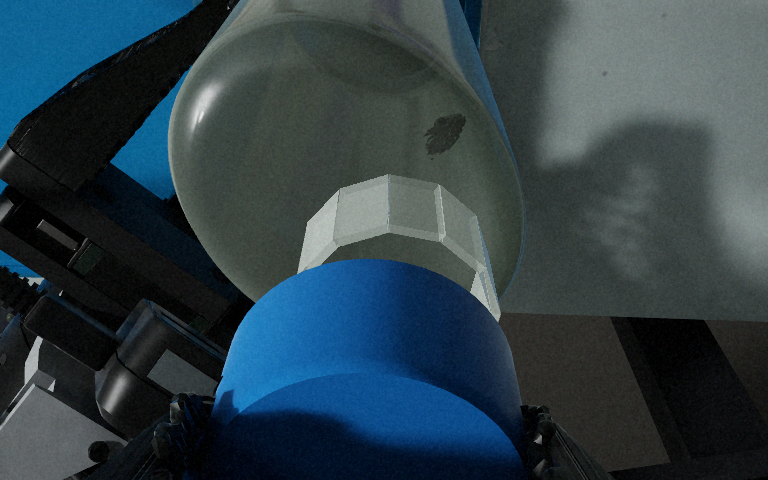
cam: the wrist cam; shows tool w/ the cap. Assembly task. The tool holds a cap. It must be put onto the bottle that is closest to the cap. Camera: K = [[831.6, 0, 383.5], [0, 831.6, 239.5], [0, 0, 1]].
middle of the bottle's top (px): (394, 318)
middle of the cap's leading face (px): (370, 384)
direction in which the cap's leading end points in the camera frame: [0.02, -0.47, 0.88]
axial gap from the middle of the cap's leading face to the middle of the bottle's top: 19 mm
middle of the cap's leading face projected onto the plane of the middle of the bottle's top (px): (373, 306)
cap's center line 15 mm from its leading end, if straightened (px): (367, 465)
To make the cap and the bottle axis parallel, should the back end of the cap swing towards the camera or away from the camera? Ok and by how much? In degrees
away, 0.5°
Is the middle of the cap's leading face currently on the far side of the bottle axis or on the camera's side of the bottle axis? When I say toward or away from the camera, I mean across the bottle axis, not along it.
camera's side
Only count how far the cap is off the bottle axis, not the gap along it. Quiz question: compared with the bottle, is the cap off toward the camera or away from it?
Toward it
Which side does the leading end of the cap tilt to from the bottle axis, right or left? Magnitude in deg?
right, 0.5°
